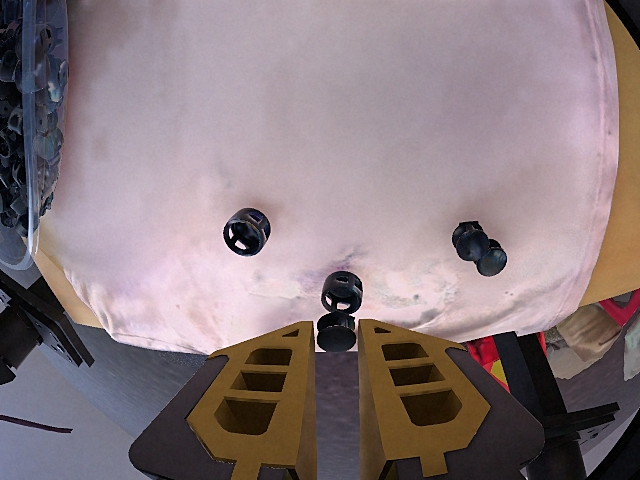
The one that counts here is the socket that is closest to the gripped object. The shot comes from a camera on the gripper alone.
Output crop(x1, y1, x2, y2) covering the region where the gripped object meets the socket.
crop(270, 260, 390, 380)
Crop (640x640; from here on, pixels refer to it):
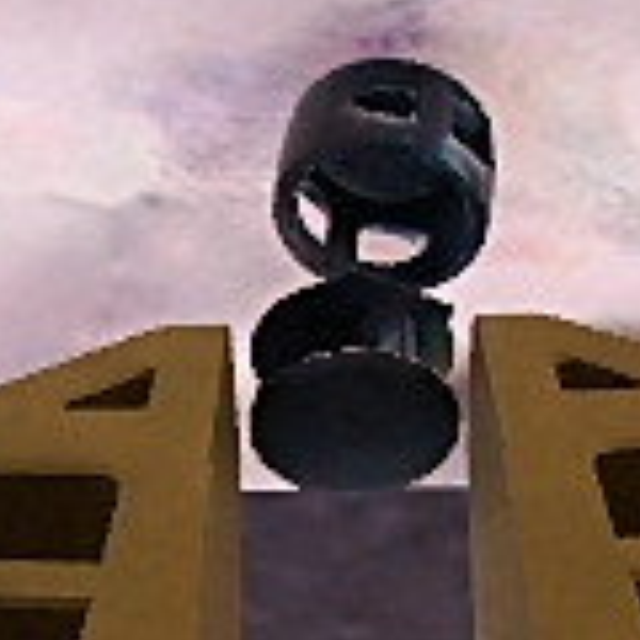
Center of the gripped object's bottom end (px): (352, 346)
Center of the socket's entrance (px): (379, 224)
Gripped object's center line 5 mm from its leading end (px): (354, 405)
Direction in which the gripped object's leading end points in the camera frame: [0.02, -0.50, 0.86]
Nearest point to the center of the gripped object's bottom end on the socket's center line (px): (357, 380)
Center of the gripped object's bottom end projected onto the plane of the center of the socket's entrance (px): (374, 190)
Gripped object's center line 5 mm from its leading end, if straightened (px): (343, 405)

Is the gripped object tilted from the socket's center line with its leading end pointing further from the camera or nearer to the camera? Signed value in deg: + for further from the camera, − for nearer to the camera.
1

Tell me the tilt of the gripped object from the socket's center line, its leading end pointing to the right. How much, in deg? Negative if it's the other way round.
-8

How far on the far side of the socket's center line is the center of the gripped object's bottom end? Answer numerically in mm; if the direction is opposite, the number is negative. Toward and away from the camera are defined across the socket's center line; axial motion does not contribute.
-3.3

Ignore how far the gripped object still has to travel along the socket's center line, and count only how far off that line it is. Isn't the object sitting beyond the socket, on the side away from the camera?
No
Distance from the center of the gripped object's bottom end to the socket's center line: 3.3 mm
